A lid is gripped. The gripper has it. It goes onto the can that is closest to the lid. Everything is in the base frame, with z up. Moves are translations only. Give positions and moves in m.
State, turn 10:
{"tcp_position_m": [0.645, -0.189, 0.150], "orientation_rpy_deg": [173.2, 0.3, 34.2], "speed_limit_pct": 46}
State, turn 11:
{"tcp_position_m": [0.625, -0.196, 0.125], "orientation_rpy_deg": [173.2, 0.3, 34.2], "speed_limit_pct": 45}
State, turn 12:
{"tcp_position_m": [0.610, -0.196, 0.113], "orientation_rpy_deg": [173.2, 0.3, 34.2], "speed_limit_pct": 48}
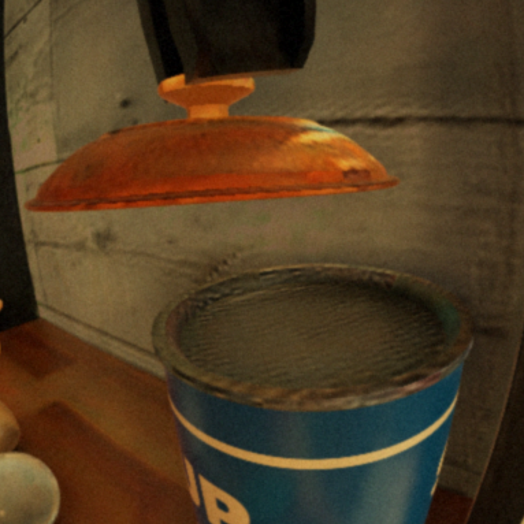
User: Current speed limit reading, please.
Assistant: 48%

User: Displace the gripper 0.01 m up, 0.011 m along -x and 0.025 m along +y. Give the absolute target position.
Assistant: [0.599, -0.171, 0.123]

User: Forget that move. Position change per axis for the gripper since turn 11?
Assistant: [-0.015, 0.000, -0.012]
